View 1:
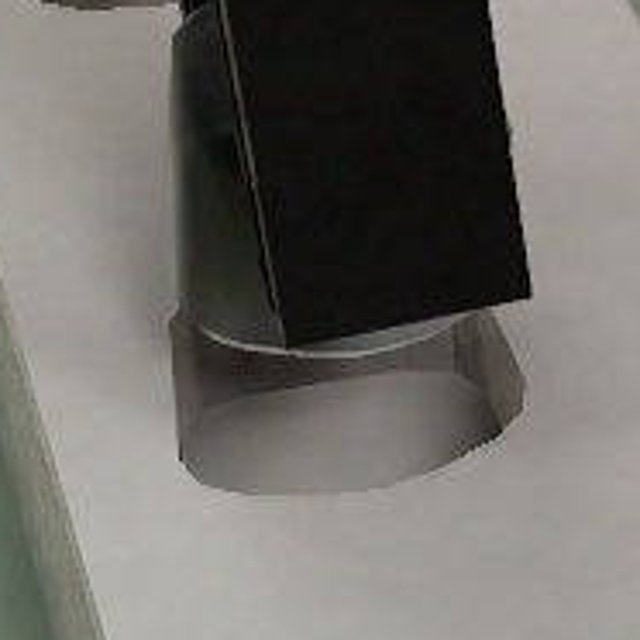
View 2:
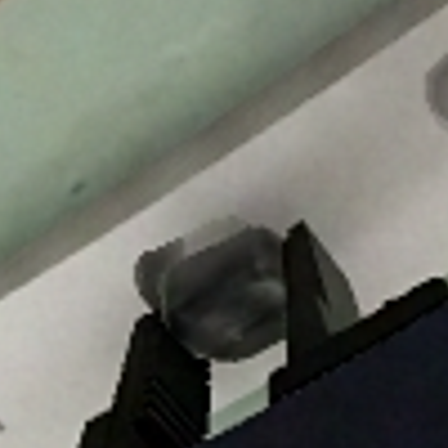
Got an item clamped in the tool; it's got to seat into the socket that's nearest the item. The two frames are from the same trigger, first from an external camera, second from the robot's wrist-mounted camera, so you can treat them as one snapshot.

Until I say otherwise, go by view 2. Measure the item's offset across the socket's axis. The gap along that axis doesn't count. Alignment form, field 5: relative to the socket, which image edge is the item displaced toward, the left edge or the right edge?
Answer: Right edge
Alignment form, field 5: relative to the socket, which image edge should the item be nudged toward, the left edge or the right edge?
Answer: Left edge
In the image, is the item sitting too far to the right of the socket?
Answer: Yes
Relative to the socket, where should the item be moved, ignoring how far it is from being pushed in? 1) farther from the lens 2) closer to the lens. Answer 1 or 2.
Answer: 1
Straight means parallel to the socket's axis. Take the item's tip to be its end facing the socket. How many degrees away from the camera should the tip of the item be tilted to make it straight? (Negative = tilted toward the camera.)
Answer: 6°
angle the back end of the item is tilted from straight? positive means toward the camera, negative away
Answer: -6°
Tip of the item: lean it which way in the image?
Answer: Right
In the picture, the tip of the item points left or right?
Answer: left
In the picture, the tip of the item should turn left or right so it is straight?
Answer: right
